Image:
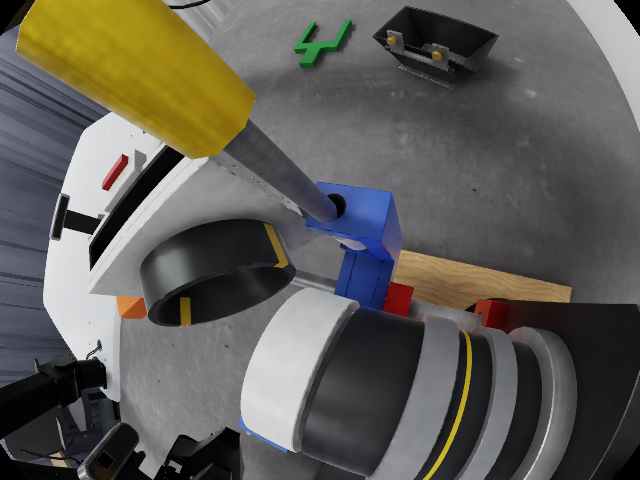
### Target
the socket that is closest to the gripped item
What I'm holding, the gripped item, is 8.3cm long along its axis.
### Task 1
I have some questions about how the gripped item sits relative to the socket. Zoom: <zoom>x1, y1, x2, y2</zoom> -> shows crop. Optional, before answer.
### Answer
<zoom>270, 160, 370, 260</zoom>
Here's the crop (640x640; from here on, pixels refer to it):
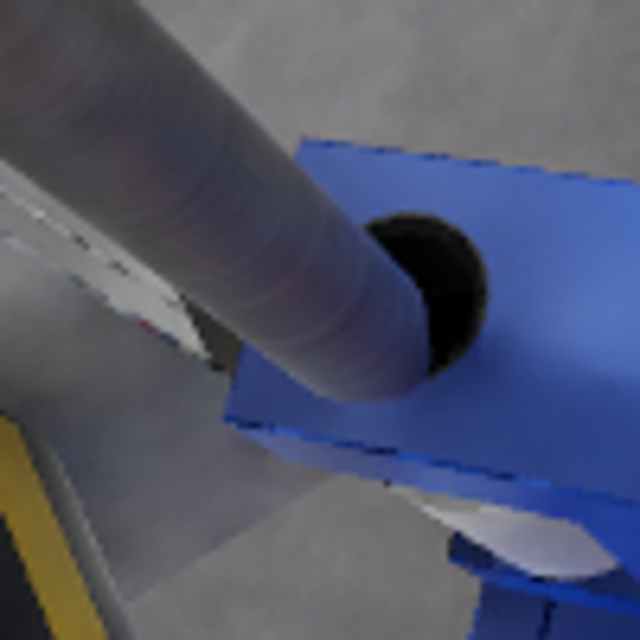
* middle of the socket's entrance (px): (400, 298)
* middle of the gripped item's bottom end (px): (392, 362)
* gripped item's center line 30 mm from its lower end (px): (84, 93)
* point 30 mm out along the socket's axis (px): (146, 37)
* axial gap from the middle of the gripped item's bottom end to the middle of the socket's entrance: 0.0012 m
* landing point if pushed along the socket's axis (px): (399, 369)
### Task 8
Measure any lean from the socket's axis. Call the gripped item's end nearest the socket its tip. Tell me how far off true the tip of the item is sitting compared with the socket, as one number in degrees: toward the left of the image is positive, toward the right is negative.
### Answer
-3°
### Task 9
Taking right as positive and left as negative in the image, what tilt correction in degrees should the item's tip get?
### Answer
-3°
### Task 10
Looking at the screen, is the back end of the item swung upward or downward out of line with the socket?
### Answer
upward
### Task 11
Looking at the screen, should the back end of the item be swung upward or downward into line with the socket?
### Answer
downward
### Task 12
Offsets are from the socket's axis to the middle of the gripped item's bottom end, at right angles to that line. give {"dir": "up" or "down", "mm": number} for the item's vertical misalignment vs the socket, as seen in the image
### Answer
{"dir": "down", "mm": 3.7}
